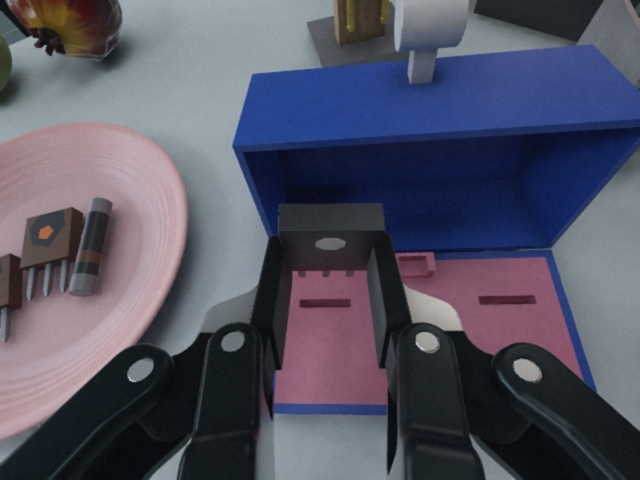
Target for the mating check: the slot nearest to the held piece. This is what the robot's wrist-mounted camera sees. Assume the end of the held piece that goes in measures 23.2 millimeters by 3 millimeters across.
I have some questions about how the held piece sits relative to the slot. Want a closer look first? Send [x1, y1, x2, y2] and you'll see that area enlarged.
[250, 200, 380, 330]
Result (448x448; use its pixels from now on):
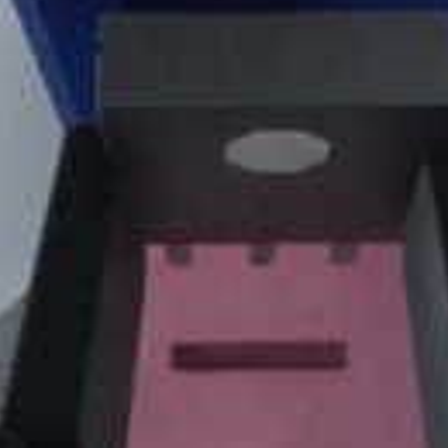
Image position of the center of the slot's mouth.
(257, 355)
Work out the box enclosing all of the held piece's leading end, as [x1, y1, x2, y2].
[173, 255, 346, 270]
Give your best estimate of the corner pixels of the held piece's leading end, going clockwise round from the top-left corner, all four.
(174, 256), (345, 255), (346, 269), (173, 270)
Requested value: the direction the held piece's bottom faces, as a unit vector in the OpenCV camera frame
[-0.02, 0.41, 0.91]
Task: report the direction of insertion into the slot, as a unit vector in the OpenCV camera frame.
[0.10, 0.42, 0.90]
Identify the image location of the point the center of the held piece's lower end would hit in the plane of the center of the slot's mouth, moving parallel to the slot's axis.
(272, 309)
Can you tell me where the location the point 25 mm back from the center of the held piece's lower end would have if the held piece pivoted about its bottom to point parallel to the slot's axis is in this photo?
(239, 186)
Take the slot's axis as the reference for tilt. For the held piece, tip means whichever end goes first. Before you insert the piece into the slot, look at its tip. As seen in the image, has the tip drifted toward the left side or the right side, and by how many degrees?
The left side, 6.3 degrees
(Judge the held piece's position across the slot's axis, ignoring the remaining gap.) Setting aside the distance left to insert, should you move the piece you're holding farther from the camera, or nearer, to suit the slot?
Nearer
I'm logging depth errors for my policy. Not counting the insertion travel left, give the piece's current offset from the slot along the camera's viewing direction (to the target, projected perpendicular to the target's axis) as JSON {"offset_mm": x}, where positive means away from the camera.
{"offset_mm": 5.7}
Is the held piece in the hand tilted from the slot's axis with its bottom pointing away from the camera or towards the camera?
away
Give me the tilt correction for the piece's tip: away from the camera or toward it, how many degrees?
Toward the camera, 2.7°
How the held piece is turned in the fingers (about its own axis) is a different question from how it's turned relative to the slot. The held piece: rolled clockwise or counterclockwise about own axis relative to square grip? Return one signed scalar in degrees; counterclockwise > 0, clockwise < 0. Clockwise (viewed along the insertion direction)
1.1
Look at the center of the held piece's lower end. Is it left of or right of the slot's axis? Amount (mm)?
3.9 mm right
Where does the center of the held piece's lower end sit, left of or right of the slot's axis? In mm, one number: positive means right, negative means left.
3.9
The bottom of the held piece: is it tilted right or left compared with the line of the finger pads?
left
